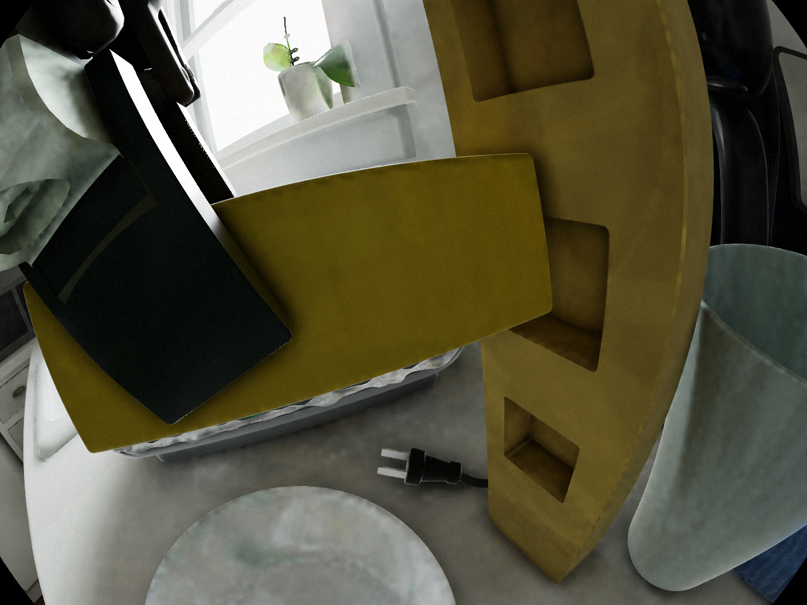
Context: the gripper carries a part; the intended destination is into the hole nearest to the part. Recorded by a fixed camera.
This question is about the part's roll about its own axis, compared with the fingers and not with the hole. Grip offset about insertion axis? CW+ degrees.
-14.2°
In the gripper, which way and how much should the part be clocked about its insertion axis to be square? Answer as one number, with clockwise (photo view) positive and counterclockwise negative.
14.2°
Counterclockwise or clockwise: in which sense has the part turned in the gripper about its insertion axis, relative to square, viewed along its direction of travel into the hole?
Counterclockwise
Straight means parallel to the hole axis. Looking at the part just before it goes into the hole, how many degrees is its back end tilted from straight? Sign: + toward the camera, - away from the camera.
-4.3°
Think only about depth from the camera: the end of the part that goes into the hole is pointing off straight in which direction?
Toward the camera
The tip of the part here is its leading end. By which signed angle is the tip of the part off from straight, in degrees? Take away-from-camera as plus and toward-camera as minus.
-4.3°
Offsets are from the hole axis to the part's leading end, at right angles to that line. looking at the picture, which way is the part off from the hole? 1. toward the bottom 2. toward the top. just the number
2
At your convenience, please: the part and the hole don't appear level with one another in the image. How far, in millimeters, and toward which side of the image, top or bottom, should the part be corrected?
Toward the bottom, 14 mm
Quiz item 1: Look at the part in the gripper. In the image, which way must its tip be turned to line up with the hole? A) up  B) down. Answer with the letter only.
A
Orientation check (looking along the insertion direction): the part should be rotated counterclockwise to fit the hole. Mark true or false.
False
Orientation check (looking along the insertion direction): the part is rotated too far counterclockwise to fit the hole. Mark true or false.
True
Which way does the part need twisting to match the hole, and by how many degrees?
Clockwise, 9.3°
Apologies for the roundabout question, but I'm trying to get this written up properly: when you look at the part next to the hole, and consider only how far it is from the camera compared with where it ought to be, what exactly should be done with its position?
Move it closer to the camera
